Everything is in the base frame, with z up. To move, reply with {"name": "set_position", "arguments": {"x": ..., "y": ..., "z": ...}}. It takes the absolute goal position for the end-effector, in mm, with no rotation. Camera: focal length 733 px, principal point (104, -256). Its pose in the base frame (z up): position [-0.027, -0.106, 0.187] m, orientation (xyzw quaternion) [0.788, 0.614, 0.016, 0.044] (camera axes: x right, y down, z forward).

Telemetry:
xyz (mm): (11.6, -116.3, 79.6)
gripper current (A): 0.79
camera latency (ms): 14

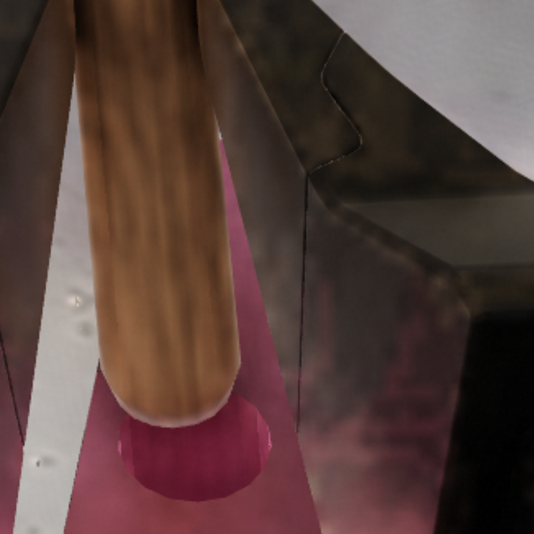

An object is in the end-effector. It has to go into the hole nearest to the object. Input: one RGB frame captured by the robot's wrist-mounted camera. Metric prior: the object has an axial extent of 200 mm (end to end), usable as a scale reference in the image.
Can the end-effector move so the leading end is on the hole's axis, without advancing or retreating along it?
{"name": "set_position", "arguments": {"x": 12.0, "y": -113.8, "z": 84.4}}

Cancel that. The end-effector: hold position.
{"name": "set_position", "arguments": {"x": 11.6, "y": -116.3, "z": 79.6}}
